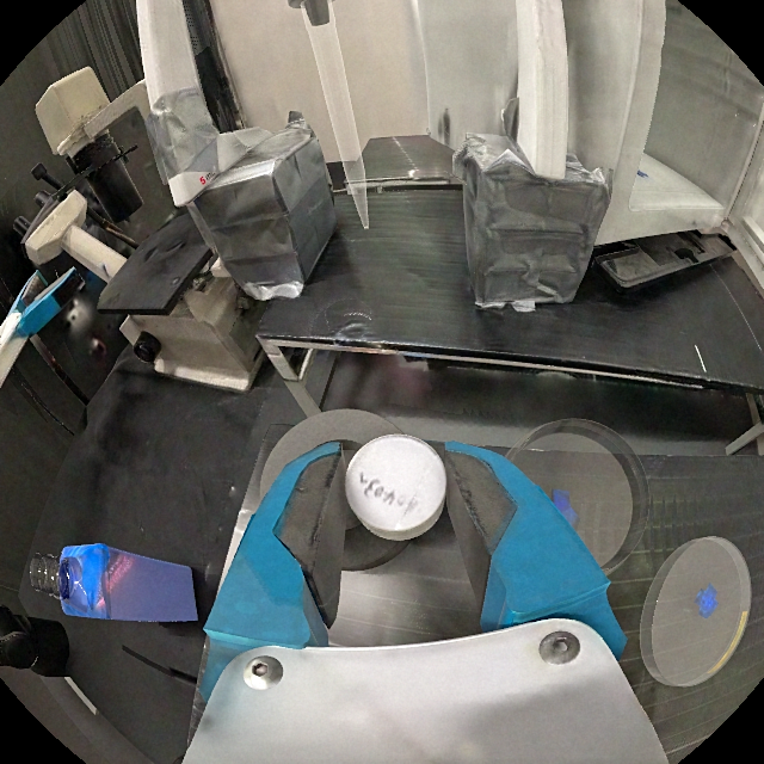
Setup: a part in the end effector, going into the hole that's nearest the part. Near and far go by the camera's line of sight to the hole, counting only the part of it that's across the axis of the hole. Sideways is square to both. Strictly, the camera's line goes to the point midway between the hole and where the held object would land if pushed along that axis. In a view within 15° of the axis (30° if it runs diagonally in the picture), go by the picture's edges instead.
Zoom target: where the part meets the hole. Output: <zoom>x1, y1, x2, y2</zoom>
<zoom>200, 270, 610, 680</zoom>
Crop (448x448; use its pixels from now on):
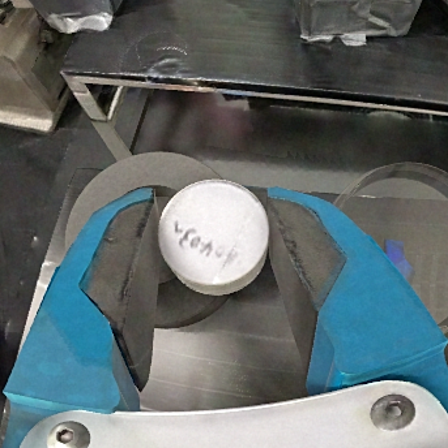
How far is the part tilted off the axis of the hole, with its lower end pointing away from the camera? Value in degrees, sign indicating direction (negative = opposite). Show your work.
Lower end at x=217, y=245
20 mm back along its center line: x=213, y=232
If it were straight, that would be at x=212, y=231
The difference has a component of 1.7 px nearer to the camera
At about 2.71 px/mm, that's 1.7 / 2.71 = 0.6 mm
Its upper end leans asin(0.6 / 20) = 2° that way, so its lower end points further from the camera
Answer: +2
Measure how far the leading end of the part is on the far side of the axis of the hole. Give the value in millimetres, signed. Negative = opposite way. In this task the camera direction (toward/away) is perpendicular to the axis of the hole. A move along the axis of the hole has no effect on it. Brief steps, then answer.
Lower end at x=217, y=245, hole at x=149, y=233
Gap along the axis ≈ 4.7 mm
Pushed straight in, it lands at x=217, y=248
Its miss has a component of 49.8 px nearer to the camera
Scale that way ≈ 2.24 px/mm
Offset = 49.8 / 2.24 = 22.2 mm
Answer: -22.2
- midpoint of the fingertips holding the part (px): x=214, y=213
